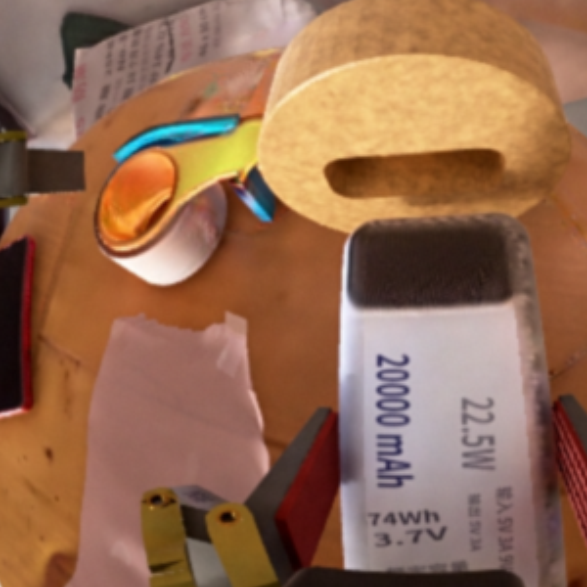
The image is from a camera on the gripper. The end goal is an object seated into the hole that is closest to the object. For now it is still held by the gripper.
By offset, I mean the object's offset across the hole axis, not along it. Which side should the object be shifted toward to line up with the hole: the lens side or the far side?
the lens side
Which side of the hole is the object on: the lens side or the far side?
the far side
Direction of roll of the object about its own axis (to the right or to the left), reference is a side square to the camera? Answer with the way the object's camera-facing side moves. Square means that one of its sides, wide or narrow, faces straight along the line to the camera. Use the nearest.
Left
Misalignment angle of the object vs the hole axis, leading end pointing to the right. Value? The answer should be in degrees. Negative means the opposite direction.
1
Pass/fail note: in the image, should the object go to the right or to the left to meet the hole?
To the left
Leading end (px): (436, 225)
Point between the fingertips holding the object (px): (446, 426)
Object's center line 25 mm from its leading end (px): (439, 284)
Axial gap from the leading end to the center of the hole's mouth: 17.6 mm
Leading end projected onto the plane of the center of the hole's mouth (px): (434, 188)
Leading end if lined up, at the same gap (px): (415, 214)
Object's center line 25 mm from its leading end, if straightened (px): (439, 285)
